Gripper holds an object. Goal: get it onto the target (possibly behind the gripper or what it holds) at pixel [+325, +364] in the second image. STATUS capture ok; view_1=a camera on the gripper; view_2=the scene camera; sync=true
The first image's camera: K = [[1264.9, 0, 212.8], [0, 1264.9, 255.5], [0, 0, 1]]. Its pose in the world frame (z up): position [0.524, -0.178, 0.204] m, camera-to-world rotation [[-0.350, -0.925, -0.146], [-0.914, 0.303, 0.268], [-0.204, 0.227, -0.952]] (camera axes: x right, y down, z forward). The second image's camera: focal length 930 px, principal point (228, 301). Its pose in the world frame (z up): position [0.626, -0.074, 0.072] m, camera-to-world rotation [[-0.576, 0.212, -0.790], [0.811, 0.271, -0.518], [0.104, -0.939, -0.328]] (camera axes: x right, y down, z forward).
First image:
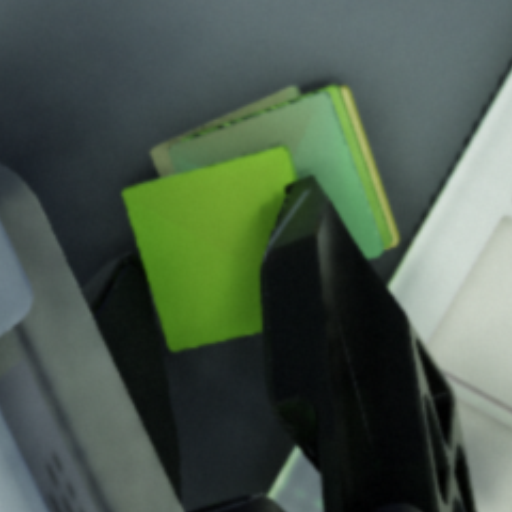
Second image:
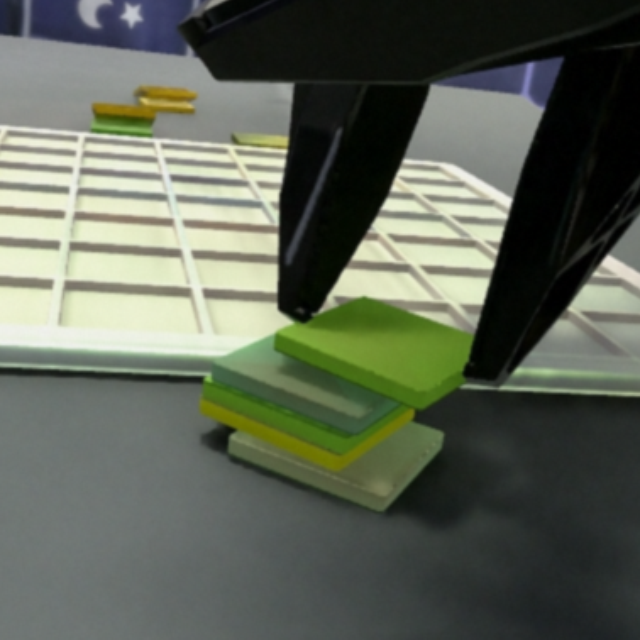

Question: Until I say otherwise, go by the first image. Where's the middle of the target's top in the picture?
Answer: (274, 201)
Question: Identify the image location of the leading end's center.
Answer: (230, 248)
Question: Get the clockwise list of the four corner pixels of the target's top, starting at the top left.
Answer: (164, 148), (326, 89), (385, 255), (225, 306)
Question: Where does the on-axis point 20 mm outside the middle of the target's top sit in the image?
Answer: (251, 227)
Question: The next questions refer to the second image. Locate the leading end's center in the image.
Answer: (387, 356)
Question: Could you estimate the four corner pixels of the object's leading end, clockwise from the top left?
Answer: (270, 349), (360, 311), (499, 363), (420, 413)
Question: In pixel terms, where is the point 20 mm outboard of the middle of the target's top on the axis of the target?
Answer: (342, 246)
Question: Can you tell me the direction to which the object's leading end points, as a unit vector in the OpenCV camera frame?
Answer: [-0.10, 0.93, 0.36]
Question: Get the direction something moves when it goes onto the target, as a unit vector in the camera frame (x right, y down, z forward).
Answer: [-0.10, 0.94, 0.33]
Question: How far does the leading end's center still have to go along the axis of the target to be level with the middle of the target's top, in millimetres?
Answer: 2.9 mm
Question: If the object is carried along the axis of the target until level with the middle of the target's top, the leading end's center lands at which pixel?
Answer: (384, 373)
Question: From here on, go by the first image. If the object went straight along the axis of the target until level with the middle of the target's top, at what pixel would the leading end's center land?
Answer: (233, 244)
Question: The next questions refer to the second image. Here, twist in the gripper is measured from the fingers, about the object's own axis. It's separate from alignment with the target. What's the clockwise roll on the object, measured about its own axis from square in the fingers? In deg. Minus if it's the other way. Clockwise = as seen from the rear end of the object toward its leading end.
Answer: 6.5
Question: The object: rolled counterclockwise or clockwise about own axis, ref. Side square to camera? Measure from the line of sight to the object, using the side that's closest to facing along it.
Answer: Clockwise
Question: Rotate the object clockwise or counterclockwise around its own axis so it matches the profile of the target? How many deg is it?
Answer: 4.2° counterclockwise
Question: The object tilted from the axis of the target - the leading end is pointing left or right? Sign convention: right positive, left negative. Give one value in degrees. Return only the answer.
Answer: -0.4
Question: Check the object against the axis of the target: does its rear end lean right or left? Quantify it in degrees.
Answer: 0.4° right
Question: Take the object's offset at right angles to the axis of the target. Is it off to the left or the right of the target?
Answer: right
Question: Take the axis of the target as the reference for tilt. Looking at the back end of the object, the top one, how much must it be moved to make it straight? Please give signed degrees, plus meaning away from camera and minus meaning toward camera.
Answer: +1.8°
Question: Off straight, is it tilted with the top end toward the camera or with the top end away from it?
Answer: Top toward
